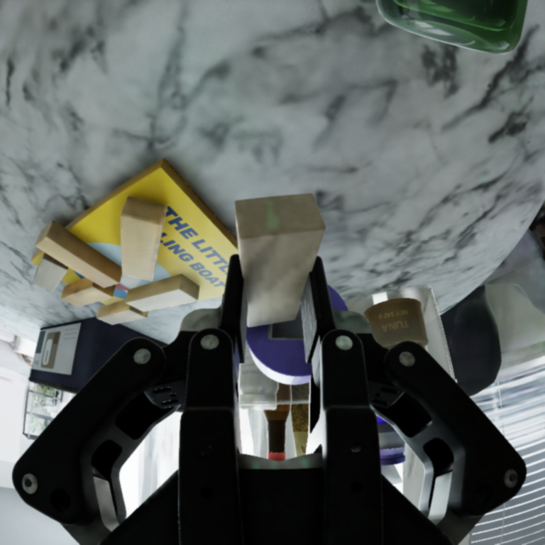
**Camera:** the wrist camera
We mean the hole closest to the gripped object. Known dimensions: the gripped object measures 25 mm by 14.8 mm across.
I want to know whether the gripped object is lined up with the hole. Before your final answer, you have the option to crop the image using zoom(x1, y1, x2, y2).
zoom(190, 190, 380, 380)
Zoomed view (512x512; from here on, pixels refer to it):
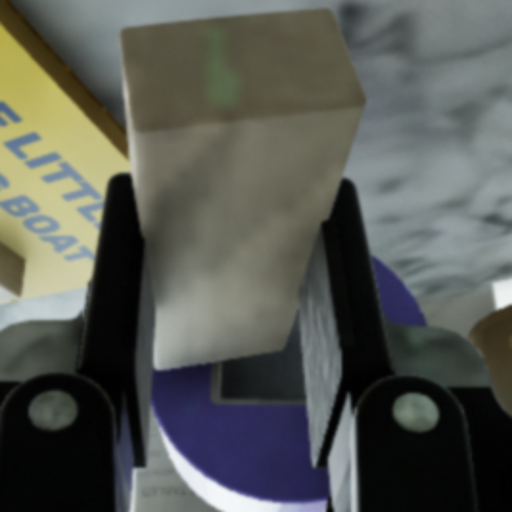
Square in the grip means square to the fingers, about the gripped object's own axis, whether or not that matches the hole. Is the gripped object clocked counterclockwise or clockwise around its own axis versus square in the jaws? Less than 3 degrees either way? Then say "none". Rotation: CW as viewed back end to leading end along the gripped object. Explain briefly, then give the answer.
Across its leading end, its midline runs from (149,335) to (276,315)
Square in the fingers, that would run from (148,323) to (278,327)
So it's rolled about 11° counterclockwise
So: counterclockwise
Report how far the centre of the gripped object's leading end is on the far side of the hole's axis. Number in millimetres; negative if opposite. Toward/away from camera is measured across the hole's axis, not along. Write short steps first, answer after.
Leading end at (213,325), hole at (291,356)
Gap along the axis ≈ 1.6 mm
Pushed straight in, it lands at (213,329)
Its miss has a component of 21.9 px away from the camera
Scale that way ≈ 4.85 px/mm
Offset = 21.9 / 4.85 = 4.5 mm
So: 4.5
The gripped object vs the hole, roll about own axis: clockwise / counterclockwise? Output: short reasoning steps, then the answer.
Across its leading end, its midline runs from (149,335) to (276,315)
Matched to the hole, that would run from (148,322) to (278,328)
So it's rolled about 12° counterclockwise
So: counterclockwise
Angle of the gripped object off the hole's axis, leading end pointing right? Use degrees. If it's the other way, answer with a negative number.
-3
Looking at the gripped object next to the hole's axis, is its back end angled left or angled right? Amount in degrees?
right, 3 degrees
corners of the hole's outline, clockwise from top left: (220,314), (360,315), (364,400), (218,399)
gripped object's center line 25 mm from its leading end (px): (219,268)
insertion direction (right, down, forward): [0.01, 0.49, 0.87]
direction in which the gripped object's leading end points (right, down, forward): [-0.05, 0.50, 0.87]
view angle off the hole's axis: 20 degrees
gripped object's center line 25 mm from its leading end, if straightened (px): (210,269)
